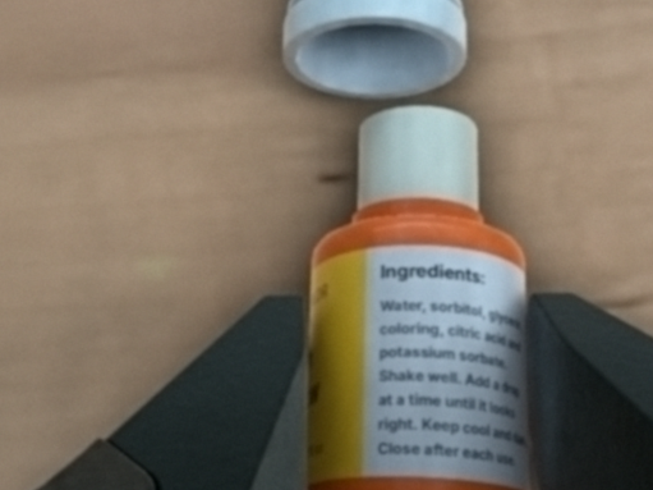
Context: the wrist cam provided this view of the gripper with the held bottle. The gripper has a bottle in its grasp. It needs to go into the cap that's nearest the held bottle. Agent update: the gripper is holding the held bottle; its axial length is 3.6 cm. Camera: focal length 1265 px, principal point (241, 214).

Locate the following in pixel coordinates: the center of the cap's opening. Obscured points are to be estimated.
(373, 60)

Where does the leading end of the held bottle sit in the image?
(417, 131)

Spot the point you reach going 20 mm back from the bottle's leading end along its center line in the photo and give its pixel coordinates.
(416, 340)

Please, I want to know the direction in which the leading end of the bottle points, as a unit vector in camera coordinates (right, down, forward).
[0.05, -0.94, 0.35]

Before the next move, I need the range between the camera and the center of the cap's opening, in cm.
12.0 cm

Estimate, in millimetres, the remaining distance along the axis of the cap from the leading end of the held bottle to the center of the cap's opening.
6 mm

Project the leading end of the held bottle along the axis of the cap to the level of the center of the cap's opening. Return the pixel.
(418, 68)

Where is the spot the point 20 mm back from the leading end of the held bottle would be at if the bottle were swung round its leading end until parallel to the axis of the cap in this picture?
(416, 340)

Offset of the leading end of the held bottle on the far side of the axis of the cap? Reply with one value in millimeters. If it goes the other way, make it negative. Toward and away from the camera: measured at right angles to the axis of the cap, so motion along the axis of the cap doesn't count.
+2

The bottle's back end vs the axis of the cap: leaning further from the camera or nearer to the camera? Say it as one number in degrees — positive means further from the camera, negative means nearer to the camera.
-1

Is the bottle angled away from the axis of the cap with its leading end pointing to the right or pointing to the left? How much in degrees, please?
0°
